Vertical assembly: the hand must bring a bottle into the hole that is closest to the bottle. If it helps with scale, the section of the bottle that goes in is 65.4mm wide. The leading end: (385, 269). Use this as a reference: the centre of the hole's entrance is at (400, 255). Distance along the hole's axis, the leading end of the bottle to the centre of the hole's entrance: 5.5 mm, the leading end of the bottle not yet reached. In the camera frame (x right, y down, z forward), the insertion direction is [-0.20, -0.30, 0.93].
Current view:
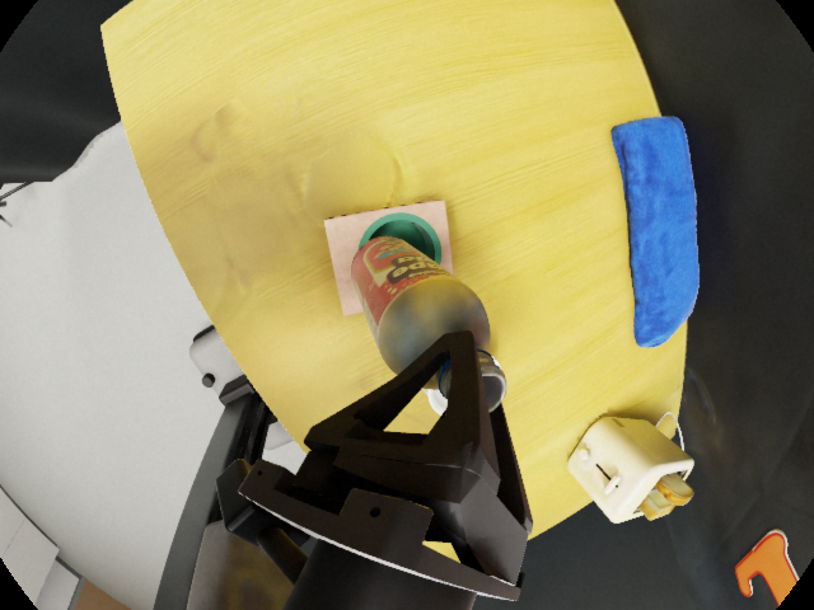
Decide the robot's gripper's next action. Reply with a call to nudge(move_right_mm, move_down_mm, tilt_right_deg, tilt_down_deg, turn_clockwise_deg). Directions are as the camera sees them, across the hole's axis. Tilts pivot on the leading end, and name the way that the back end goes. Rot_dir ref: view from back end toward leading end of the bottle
nudge(15.6, -12.3, -4, -5, 0)
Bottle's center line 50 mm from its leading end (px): (398, 286)
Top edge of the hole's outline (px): (400, 219)
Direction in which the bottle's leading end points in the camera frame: [-0.27, -0.37, 0.89]
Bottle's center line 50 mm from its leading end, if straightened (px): (394, 282)
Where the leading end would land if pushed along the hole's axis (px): (384, 268)
